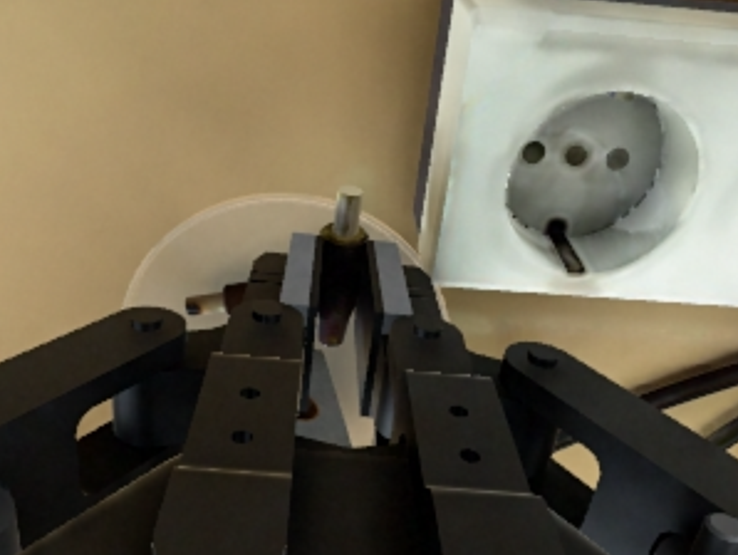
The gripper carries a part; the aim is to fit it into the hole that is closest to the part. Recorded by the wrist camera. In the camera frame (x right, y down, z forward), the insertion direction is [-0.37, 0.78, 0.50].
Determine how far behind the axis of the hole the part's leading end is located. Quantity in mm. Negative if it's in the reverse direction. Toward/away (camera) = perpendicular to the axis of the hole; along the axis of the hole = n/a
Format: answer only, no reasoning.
-7.0
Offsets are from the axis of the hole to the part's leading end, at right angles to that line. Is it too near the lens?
Yes
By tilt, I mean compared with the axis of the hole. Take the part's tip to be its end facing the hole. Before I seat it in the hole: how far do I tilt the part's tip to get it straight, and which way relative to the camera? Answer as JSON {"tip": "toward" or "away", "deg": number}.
{"tip": "toward", "deg": 6}
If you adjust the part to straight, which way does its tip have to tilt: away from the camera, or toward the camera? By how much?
Toward the camera, 6 degrees
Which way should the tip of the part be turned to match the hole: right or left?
Left
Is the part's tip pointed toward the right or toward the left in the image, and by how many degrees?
Toward the right, 14°
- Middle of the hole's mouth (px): (297, 405)
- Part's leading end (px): (330, 340)
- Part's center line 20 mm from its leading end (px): (340, 266)
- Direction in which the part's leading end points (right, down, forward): [-0.12, 0.81, 0.58]
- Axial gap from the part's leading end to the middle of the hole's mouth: 26.1 mm
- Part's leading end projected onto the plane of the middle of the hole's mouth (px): (293, 421)
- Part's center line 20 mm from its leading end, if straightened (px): (363, 269)
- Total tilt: 15°
